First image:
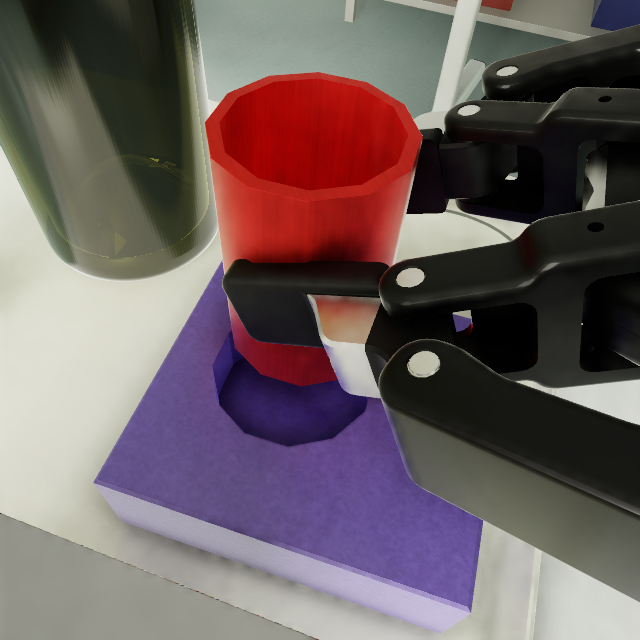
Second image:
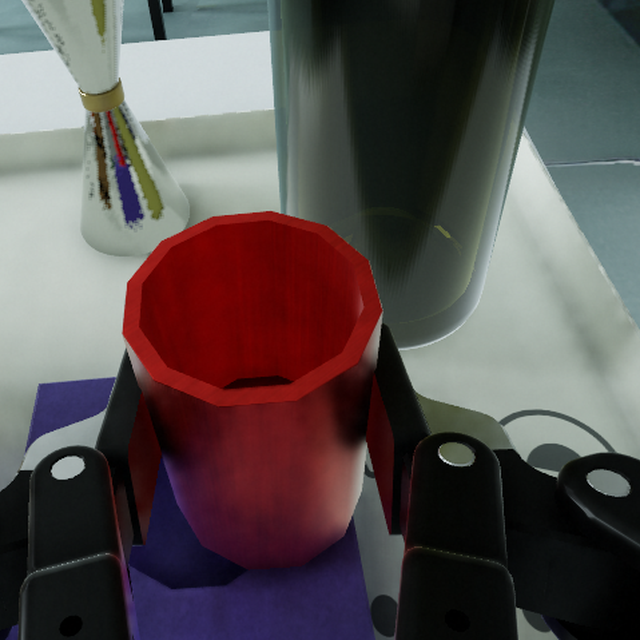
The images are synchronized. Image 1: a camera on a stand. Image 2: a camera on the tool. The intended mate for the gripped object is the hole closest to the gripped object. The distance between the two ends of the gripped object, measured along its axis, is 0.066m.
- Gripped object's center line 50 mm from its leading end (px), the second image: (254, 350)
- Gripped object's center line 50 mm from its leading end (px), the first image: (311, 189)
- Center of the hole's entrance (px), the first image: (293, 370)
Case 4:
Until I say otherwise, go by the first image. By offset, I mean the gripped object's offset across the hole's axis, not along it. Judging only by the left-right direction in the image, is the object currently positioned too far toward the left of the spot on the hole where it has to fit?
No
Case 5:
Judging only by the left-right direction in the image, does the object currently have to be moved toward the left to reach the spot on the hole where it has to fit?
Yes
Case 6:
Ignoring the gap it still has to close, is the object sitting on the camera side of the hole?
No
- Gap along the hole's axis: 0.6 mm
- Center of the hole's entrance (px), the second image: (197, 489)
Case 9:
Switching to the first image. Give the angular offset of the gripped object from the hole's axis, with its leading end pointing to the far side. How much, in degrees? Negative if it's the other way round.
-1
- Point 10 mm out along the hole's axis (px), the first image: (294, 350)
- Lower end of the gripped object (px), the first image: (305, 321)
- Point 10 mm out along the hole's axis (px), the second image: (192, 470)
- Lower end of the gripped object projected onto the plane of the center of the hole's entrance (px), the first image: (305, 322)
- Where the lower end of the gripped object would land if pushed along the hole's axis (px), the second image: (267, 475)
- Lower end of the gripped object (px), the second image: (266, 474)
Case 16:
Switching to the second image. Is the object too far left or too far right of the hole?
right
